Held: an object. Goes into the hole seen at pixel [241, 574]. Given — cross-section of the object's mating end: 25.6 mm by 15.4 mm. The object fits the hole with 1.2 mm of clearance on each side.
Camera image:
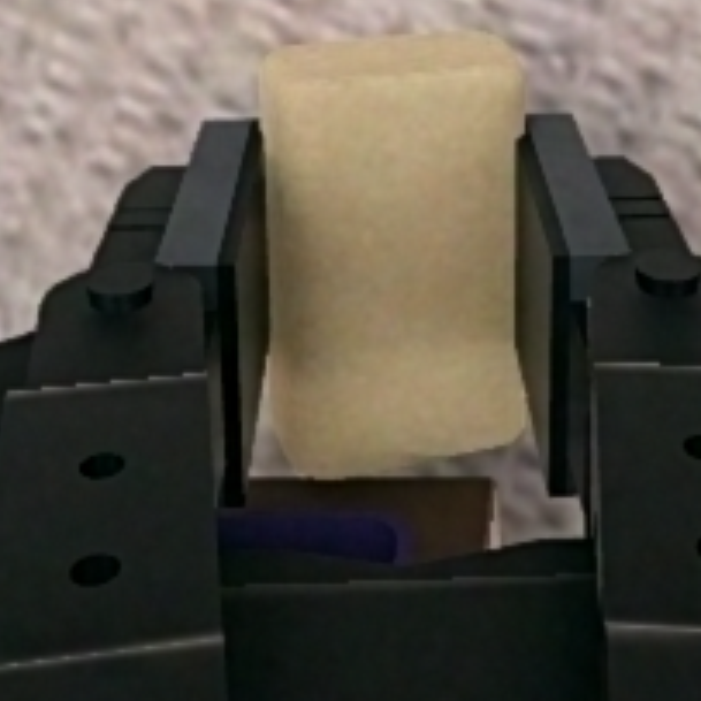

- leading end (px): (396, 430)
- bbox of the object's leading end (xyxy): [273, 381, 523, 486]
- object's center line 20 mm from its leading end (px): (395, 255)
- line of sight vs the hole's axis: 55 degrees
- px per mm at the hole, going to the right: 11.0

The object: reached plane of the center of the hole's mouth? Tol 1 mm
yes
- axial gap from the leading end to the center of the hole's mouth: 0.8 mm
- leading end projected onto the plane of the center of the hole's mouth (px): (397, 438)
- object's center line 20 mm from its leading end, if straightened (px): (383, 254)
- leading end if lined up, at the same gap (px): (240, 566)

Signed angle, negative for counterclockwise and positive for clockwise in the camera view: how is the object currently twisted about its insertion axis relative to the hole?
-23°

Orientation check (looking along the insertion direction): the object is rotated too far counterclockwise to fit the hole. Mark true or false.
True

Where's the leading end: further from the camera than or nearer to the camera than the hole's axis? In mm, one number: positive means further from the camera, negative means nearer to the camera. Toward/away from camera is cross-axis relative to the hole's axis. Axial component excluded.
19.6

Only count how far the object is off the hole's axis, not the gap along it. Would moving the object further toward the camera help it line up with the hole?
Yes

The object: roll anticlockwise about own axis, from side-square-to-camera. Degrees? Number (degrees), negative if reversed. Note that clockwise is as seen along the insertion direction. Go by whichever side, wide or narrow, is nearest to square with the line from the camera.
16

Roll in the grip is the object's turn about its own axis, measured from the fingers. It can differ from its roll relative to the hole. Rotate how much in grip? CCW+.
-15°

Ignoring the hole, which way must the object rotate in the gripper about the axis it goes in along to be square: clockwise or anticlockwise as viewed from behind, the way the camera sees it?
clockwise

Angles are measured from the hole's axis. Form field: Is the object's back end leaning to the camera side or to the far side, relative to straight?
The back end leans 2° to the camera side.

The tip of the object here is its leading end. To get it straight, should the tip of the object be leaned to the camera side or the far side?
Lean it 2° to the camera side.

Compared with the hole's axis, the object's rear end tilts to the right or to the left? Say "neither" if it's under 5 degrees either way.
neither

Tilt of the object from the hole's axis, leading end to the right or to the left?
left
